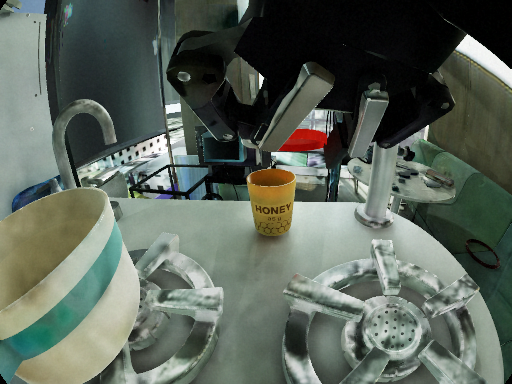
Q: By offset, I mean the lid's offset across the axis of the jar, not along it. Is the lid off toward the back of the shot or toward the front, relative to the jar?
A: Toward the front
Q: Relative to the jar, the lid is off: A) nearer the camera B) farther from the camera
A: A
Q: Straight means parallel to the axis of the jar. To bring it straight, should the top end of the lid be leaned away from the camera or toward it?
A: Lean it 25 degrees toward the camera.
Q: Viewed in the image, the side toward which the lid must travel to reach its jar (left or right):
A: Left
